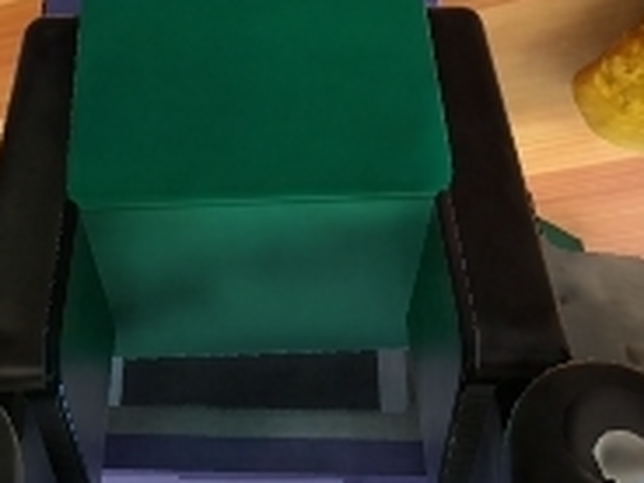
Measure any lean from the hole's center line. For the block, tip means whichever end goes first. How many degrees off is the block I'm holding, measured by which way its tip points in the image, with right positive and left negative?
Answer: 3°

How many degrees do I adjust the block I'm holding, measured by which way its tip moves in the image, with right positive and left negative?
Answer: -3°

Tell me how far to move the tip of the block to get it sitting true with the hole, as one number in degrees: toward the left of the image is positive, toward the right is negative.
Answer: 3°

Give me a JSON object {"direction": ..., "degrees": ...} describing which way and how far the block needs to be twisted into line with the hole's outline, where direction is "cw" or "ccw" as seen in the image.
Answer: {"direction": "cw", "degrees": 2}

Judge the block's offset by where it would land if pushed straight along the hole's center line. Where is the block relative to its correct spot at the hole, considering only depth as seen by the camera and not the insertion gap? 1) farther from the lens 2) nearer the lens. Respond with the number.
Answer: 1

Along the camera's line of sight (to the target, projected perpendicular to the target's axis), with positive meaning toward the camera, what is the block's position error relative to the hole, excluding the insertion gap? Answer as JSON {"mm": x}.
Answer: {"mm": -3.3}
